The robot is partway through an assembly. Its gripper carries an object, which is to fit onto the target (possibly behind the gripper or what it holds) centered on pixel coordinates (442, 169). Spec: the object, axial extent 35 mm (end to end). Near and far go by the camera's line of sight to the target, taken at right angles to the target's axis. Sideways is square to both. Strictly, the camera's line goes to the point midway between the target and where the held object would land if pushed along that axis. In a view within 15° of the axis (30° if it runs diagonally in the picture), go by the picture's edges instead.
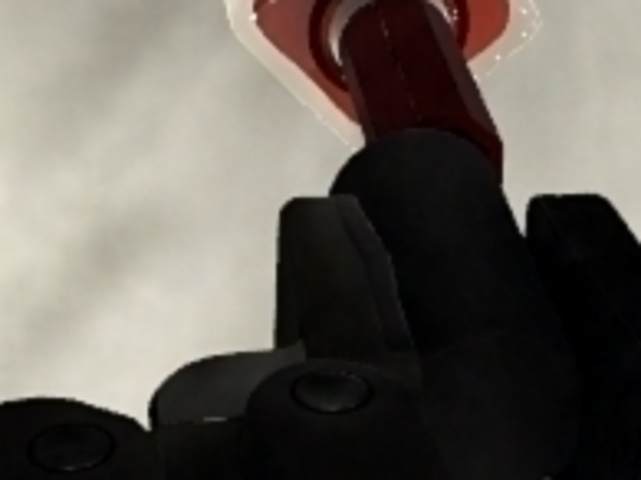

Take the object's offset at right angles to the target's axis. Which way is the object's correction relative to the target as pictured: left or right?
Right

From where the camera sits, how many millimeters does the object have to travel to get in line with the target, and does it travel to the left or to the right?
3.8 mm, to the right
